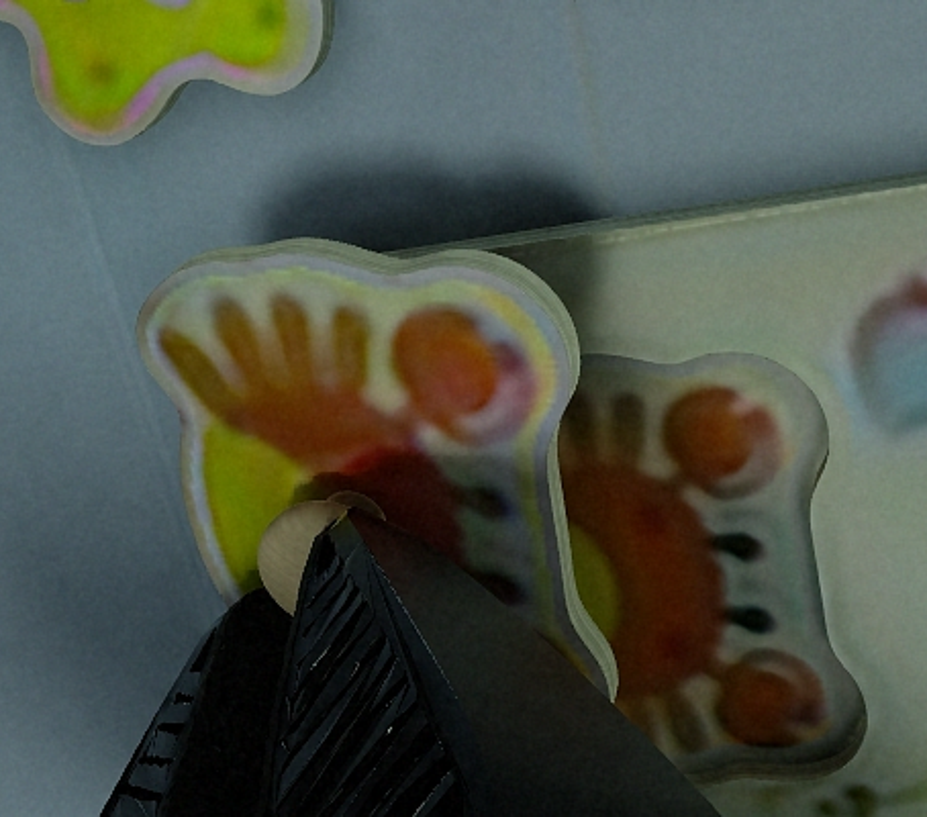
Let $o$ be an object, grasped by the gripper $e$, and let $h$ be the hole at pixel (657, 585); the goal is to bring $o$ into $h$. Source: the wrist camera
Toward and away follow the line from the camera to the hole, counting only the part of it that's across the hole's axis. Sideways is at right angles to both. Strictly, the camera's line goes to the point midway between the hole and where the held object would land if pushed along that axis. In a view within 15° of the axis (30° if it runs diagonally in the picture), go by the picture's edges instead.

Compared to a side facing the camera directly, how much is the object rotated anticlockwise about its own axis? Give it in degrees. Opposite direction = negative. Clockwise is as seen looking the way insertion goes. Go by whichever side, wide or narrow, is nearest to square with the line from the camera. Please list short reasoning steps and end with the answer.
Across its leading end, its midline runs from (198, 499) to (600, 520)
Square to the camera, that would run from (207, 395) to (573, 623)
So it's rolled about 35° anticlockwise
=> 35
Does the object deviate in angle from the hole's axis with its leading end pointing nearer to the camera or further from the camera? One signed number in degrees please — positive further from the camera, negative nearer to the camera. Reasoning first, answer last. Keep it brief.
Leading end at (389, 509)
10 mm back along its center line: (354, 565)
If it were straight, that would be at (357, 556)
The difference has a component of 9.0 px further from the camera
At about 8.64 px/mm, that's 9.0 / 8.64 = 1.0 mm
Its rear end leans asin(1.0 / 10) = 6° that way, so its leading end points nearer to the camera
=> -6
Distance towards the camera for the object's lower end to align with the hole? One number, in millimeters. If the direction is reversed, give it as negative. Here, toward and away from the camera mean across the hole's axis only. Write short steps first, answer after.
Leading end at (389, 509), hole at (657, 585)
Gap along the axis ≈ 29.6 mm
Pushed straight in, it lands at (467, 396)
Its miss has a component of 88.9 px nearer to the camera
Scale that way ≈ 7.31 px/mm
Offset = 88.9 / 7.31 = 12.2 mm
=> -12.2
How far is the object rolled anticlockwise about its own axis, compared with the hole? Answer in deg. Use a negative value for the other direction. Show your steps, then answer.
Across its leading end, its midline runs from (198, 499) to (600, 520)
Matched to the hole, that would run from (203, 514) to (598, 503)
So it's rolled about 5° clockwise
=> -5
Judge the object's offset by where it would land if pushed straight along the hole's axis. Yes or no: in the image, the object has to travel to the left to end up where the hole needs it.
No
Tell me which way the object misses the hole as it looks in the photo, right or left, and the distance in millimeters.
Left, 30.0 millimeters
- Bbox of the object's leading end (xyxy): [157, 238, 618, 735]
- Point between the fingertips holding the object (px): (328, 566)
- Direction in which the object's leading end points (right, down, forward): [0.32, -0.48, 0.82]
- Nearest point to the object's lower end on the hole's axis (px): (613, 728)
